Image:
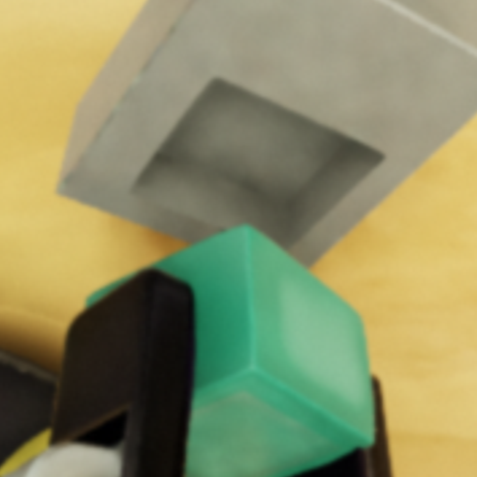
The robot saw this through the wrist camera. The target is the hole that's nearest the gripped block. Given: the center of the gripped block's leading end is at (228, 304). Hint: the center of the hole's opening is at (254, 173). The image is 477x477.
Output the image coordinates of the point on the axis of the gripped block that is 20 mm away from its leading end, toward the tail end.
(226, 419)

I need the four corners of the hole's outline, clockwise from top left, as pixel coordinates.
(215, 73), (388, 155), (286, 253), (123, 191)

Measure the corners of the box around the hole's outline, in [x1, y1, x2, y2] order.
[123, 73, 388, 253]

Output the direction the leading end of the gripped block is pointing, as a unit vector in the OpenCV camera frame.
[-0.07, -0.71, 0.70]

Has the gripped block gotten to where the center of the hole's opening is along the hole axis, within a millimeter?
no

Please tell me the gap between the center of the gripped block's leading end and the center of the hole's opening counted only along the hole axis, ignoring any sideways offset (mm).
32 mm

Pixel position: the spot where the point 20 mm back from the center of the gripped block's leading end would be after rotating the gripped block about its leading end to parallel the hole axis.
(223, 416)

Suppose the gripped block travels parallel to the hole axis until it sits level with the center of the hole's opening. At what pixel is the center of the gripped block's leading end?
(233, 165)

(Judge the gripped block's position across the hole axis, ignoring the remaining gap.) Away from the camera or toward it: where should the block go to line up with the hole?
Away from it

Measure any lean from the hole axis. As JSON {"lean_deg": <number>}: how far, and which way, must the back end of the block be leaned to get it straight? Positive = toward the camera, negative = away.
{"lean_deg": 3}

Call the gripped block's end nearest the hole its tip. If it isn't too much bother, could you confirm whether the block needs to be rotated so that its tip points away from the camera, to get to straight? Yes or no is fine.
Yes

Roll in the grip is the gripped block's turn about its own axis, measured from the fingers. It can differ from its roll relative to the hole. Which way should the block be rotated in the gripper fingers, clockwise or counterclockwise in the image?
Counterclockwise

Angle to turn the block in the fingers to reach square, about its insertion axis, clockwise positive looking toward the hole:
-10°

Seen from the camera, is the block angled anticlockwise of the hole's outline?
No
